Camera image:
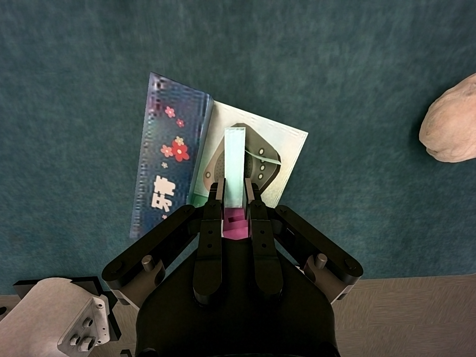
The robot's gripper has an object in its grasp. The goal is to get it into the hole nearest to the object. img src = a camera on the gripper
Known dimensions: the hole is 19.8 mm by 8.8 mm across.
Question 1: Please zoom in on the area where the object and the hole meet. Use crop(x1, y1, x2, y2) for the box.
crop(190, 140, 310, 260)
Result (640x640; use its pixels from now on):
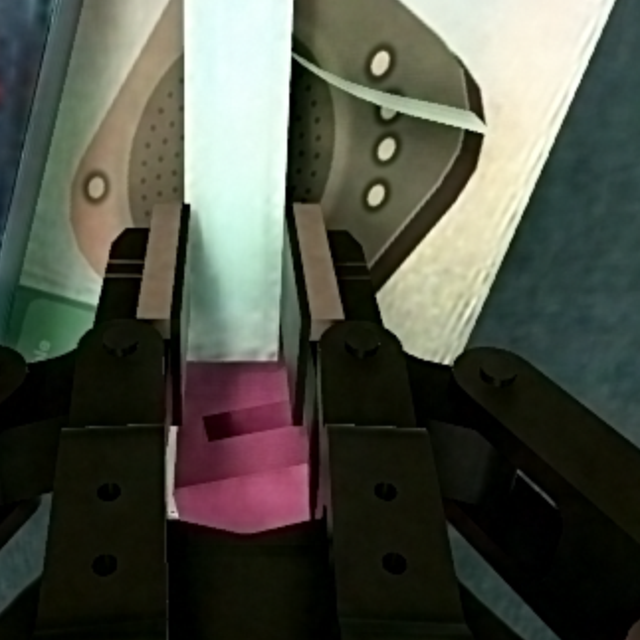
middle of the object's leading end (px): (233, 355)
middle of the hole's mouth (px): (254, 419)
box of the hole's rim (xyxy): [201, 396, 310, 443]
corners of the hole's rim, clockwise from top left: (202, 416), (305, 396), (310, 422), (201, 443)
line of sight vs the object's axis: 60.9°
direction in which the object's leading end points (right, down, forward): [-0.02, 0.94, 0.33]
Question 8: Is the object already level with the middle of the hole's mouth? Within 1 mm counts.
no
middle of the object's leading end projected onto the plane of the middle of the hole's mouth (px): (238, 380)
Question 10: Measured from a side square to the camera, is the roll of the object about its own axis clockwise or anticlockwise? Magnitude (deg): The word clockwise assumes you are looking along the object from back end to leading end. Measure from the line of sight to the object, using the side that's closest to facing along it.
clockwise, 4.0°
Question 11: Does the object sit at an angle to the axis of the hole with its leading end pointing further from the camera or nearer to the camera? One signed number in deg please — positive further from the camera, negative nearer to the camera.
2.3
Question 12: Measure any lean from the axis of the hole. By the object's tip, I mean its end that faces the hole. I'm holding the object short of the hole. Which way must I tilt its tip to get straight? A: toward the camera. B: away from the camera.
A
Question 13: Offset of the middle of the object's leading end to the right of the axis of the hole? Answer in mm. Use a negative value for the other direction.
-1
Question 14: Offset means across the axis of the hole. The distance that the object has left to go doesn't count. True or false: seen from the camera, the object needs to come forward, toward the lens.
True
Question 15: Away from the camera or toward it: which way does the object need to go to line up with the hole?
toward
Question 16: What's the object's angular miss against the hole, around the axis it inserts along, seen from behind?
6.0 degrees clockwise
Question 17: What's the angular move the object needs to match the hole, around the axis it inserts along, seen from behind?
6.0 degrees counterclockwise
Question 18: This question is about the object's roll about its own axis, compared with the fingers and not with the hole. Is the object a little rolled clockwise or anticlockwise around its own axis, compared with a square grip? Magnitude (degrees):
clockwise, 5.3°
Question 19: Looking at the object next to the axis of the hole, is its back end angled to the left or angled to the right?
right
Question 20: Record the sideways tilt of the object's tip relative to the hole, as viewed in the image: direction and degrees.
Left, 11.5°
